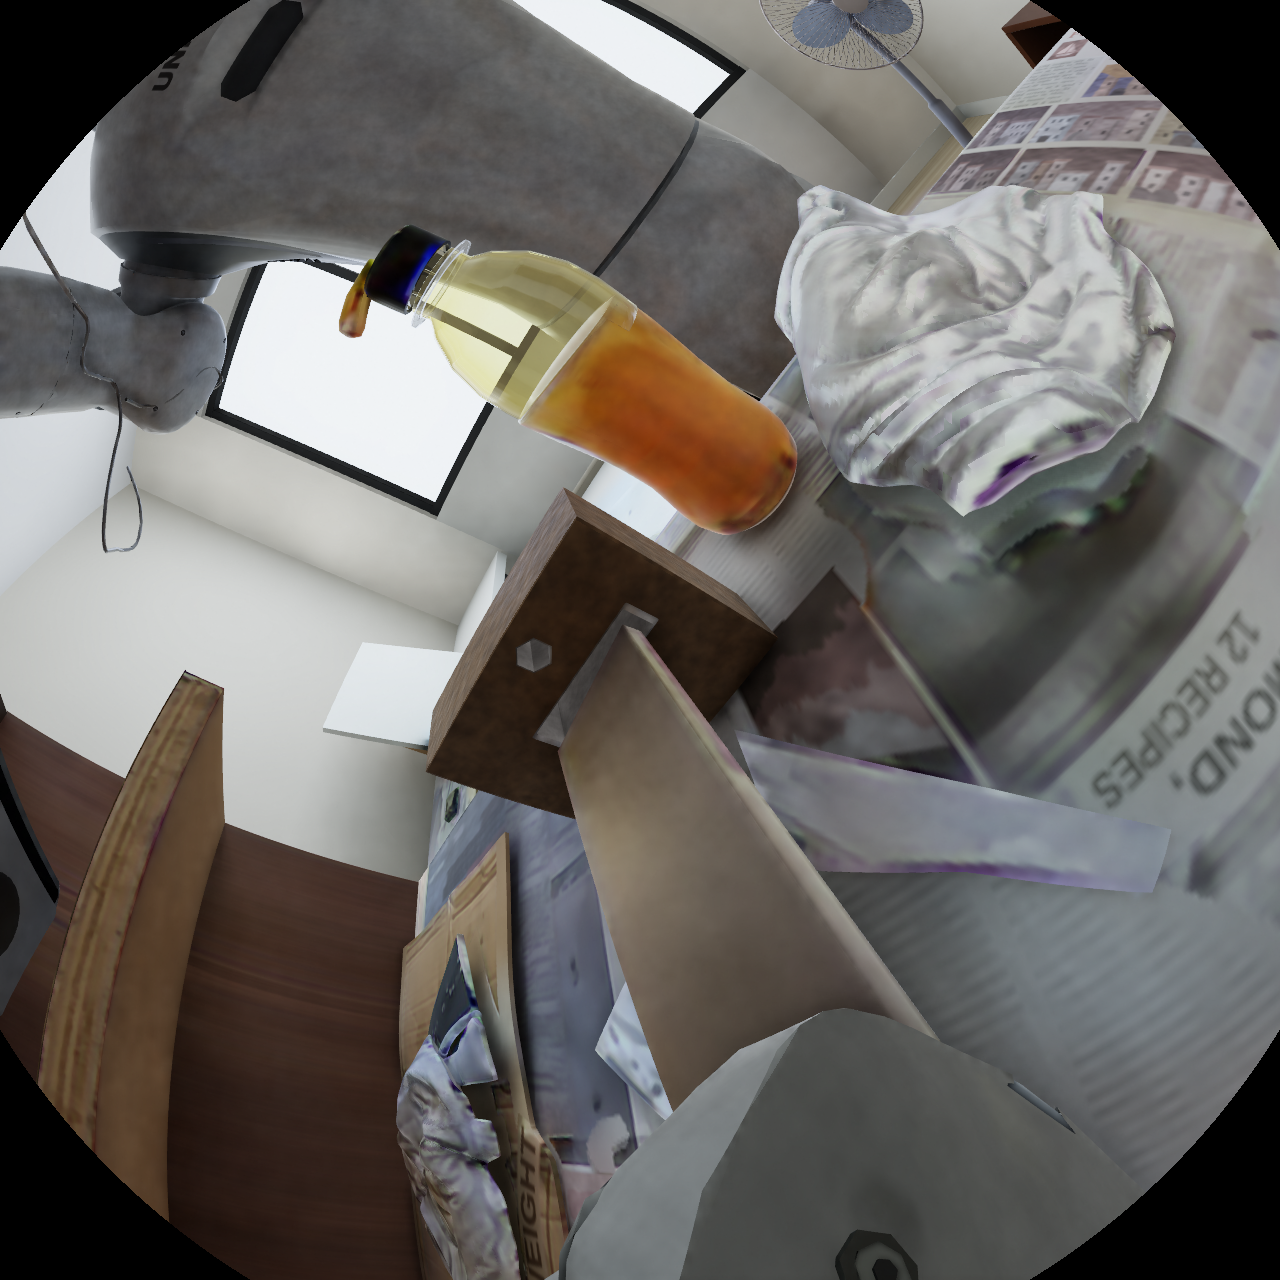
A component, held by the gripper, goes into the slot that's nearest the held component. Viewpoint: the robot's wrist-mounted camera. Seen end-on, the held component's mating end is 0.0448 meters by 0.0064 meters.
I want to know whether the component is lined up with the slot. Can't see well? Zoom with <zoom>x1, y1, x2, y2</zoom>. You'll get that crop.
<zoom>290, 300, 1020, 1030</zoom>
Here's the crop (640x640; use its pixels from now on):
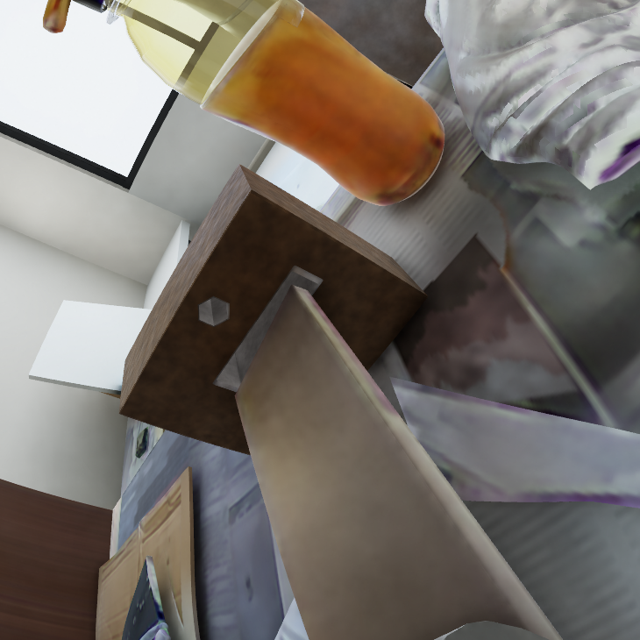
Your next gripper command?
Swing the component's back end 4° left and 6° away from the camera, pivoting on its leading end. Roll it 5° clockwise, as seen from its back end. Move the component 2 mm towards the camera. Then push it straight in.
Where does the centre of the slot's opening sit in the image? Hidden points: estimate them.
(264, 334)
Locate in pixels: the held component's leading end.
(269, 343)
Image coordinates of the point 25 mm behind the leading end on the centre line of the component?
(287, 385)
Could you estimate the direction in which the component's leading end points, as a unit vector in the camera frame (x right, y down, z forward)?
[-0.28, -0.39, 0.87]
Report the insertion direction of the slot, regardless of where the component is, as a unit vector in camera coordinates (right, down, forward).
[-0.24, -0.49, 0.83]
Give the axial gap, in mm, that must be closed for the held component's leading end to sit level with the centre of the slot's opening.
3 mm
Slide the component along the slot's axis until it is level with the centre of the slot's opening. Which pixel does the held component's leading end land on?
(267, 339)
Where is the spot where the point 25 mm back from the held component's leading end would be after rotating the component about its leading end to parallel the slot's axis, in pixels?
(284, 393)
